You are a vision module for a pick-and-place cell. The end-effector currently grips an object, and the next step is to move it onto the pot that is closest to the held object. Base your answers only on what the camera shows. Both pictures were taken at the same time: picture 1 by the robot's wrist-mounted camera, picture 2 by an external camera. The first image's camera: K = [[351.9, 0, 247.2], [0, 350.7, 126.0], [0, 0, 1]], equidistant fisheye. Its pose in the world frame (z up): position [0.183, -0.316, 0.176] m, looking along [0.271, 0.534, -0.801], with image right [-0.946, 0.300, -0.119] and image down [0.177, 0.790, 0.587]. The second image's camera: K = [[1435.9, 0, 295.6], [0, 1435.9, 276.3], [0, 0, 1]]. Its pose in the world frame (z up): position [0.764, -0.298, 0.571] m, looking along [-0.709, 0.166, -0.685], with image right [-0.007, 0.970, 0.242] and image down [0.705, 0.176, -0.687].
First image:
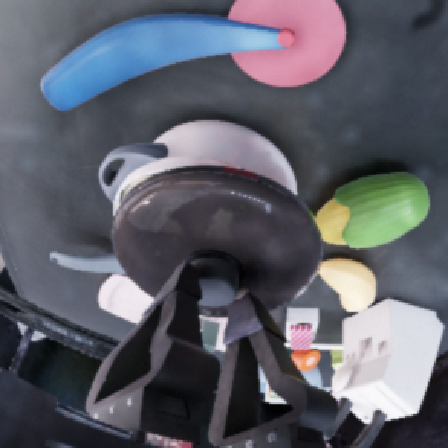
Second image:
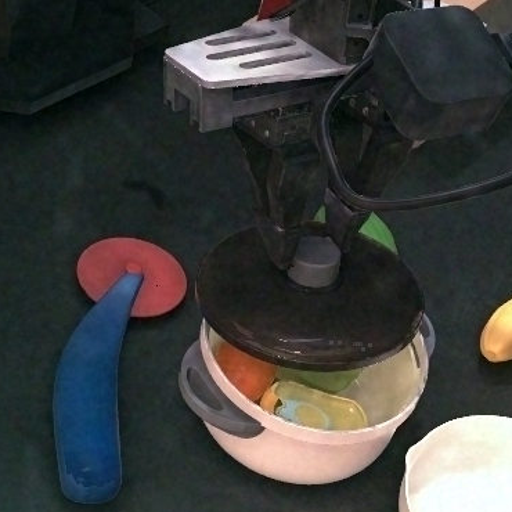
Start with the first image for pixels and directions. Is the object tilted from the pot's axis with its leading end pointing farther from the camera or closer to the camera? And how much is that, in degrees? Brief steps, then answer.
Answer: If it were straight, the object would be seen about 58° from end-on
It's seen about 47° from end-on
Its tail end leans 58 - 47 = 11° closer to the camera, so its leading end points farther from the camera
Answer: 11° farther
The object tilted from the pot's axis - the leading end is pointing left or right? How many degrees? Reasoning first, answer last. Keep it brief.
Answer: Leading end at (215, 251)
20 mm back along its center line: (212, 279)
If it were straight, that would be at (209, 282)
The difference has a component of 2.1 px right
At about 1.98 px/mm, that's 2.1 / 1.98 = 1.1 mm
Its tail end leans asin(1.1 / 20) = 3° that way, so its leading end points left
Answer: 3° left
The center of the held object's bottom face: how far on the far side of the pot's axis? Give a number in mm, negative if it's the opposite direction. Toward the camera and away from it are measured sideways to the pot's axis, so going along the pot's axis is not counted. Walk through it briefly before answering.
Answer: The first image: leading end at (215, 251), pot at (204, 239)
The second image: leading end at (309, 298), pot at (317, 340)
Let g be the gap along the axis, d the offset away from the first image's camera, and s the offset to the right in the first image
s ≈ 8.0 mm
In the first image it looks 4.6 mm out along the axis: 0.83 g + 0.55 d - 0.01 s = 4.6
In the second image it looks -11.4 mm across the axis (right is positive): 0.97 d + 0.24 s = -11.4
Solving: g = 14.7 mm, d = -13.7 mm
Answer: -13.7
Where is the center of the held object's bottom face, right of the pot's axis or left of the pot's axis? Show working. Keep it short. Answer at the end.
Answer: Leading end at (215, 251), pot at (204, 239)
Gap along the axis ≈ 14.7 mm
Pushed straight on, it lands at (220, 230)
Its miss has a component of 13.7 px right
Scale that way ≈ 1.71 px/mm
Offset = 13.7 / 1.71 = 8.0 mm
Answer: Right
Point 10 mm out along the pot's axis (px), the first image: (200, 253)
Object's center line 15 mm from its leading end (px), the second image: (312, 274)
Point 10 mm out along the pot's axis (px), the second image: (322, 327)
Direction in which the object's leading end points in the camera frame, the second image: [-0.11, 0.79, 0.60]
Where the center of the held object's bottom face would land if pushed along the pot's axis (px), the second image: (302, 318)
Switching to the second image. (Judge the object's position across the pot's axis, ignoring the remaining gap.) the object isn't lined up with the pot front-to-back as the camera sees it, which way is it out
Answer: back, away from the camera
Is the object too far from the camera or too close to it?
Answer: Too far from the camera, by 11.2 mm.
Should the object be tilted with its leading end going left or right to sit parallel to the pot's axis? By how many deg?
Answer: 9° left
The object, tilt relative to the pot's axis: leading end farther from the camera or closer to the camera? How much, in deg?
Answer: 6° closer
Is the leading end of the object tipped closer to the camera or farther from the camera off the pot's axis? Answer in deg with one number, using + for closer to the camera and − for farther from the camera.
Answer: 6
